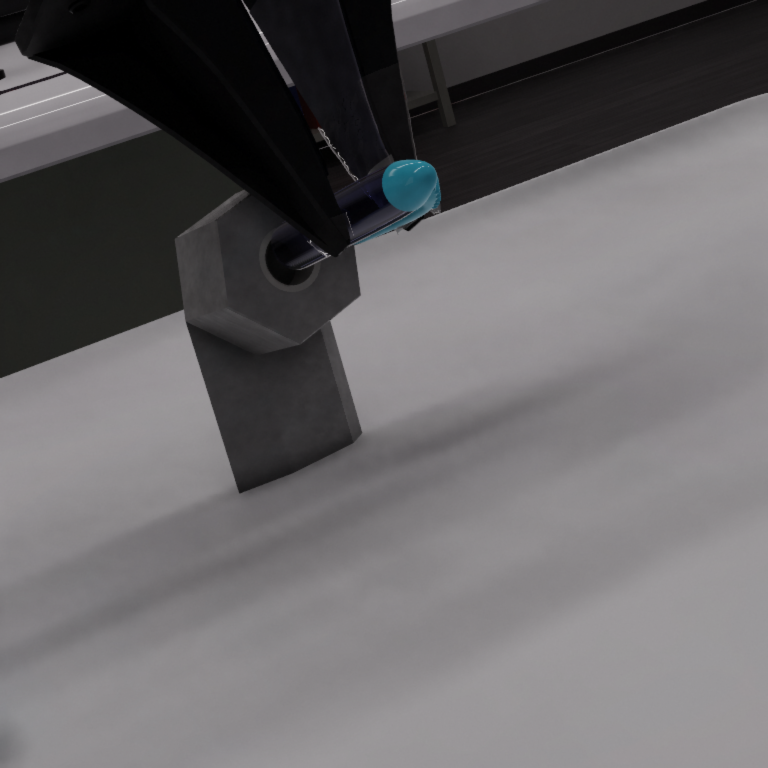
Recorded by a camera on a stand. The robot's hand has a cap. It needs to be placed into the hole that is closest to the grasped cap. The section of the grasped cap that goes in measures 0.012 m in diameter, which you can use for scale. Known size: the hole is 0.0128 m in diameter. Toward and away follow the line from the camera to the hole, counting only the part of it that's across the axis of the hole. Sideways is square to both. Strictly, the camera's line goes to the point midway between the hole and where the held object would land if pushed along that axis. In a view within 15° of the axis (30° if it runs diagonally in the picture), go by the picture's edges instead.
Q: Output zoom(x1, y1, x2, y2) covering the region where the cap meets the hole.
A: zoom(230, 170, 400, 340)
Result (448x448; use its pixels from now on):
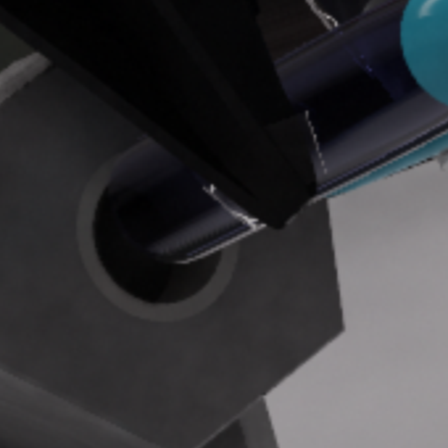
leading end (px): [169, 198]
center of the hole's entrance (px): [158, 233]
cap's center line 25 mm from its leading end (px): [289, 134]
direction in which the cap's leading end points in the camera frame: [-0.45, 0.14, 0.88]
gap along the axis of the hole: 4.1 mm
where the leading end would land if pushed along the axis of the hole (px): [150, 205]
